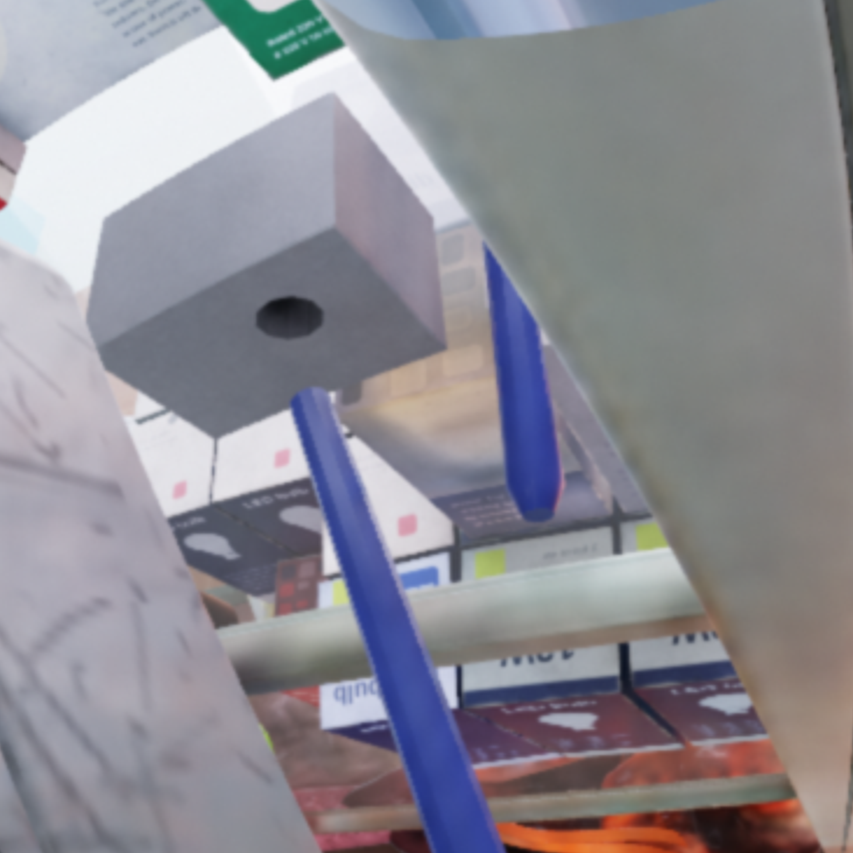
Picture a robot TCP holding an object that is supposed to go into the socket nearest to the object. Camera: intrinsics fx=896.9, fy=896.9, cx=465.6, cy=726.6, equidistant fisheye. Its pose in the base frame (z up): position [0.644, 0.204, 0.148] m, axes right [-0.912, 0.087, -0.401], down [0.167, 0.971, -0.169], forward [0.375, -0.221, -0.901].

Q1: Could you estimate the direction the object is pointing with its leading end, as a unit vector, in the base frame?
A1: [0.30, -0.95, -0.07]
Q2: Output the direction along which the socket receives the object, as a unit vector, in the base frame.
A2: [0.00, -1.00, 0.00]
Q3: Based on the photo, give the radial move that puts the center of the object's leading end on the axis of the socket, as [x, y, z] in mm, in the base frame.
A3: [3.7, 0.0, 1.4]
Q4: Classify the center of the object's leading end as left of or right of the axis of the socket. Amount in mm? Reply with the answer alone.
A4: right, 3.8 mm
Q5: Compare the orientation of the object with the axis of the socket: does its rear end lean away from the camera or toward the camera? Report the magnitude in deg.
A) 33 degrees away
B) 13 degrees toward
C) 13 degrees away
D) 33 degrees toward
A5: B
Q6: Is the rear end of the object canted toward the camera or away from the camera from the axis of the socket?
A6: toward
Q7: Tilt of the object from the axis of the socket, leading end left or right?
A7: left
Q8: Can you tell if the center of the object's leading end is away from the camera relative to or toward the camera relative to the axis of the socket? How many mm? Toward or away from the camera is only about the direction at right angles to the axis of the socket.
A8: toward, 0.8 mm
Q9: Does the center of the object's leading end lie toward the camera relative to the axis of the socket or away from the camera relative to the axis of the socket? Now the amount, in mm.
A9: toward, 0.8 mm
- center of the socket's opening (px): x=289, y=318
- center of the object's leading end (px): x=309, y=402
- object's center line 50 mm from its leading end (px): x=383, y=615
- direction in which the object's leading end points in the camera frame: [-0.33, -0.86, 0.38]
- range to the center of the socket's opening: 18.6 cm
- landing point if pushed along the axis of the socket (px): x=308, y=315
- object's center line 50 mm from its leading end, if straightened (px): x=317, y=653
